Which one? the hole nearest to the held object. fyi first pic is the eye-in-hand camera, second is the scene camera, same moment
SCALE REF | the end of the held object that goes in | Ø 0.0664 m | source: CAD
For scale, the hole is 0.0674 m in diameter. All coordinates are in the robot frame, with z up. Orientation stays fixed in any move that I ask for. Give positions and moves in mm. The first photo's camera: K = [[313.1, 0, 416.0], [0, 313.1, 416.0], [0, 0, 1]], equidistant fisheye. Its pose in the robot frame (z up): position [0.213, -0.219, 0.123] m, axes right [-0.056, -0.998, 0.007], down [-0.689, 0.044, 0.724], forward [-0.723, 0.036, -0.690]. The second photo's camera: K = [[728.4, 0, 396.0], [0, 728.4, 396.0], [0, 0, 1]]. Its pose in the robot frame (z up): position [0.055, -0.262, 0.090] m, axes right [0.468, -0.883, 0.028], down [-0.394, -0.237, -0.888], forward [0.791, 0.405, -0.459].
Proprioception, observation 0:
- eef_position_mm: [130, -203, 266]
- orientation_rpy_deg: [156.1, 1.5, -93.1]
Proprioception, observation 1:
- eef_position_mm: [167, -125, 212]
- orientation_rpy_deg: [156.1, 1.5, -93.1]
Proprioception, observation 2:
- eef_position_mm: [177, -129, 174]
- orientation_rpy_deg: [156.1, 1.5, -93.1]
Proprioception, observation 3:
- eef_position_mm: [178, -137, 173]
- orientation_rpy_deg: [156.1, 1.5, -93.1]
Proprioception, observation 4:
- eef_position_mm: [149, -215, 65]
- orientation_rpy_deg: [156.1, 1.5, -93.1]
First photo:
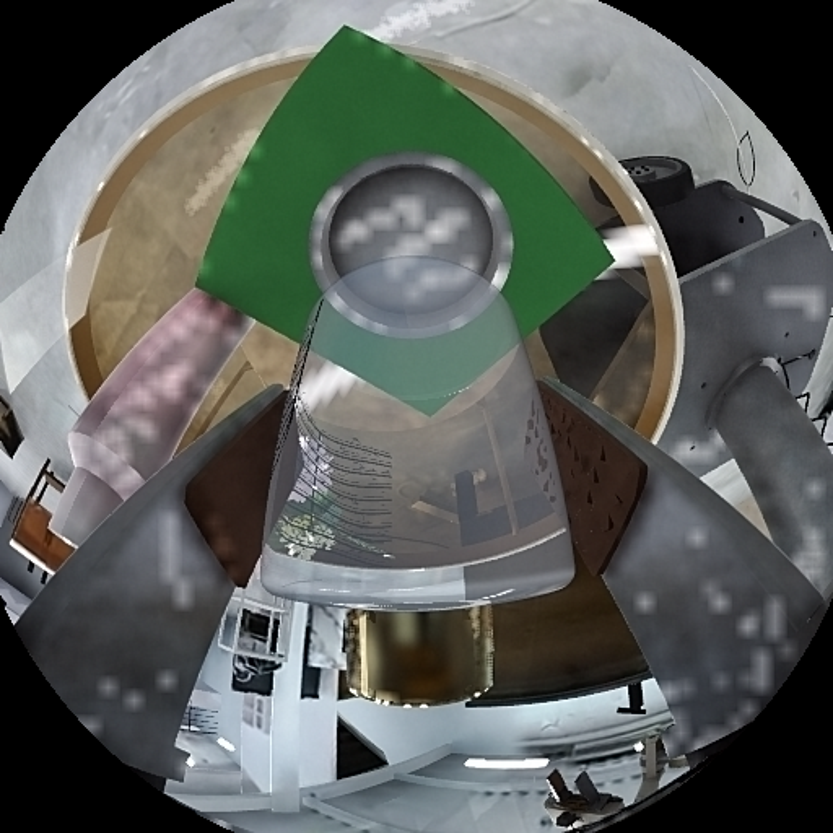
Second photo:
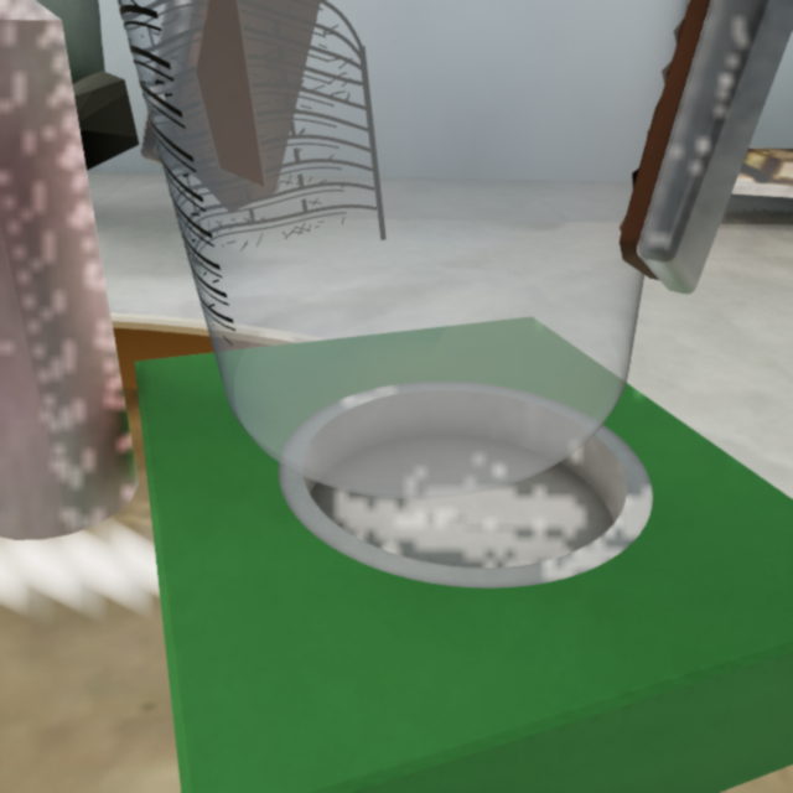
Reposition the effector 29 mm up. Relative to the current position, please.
[0, 0, 29]
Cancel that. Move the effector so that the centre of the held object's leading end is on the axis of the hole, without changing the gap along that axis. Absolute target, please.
[170, -216, 65]
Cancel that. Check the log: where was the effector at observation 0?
[130, -203, 266]
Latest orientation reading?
[156.1, 1.5, -93.1]
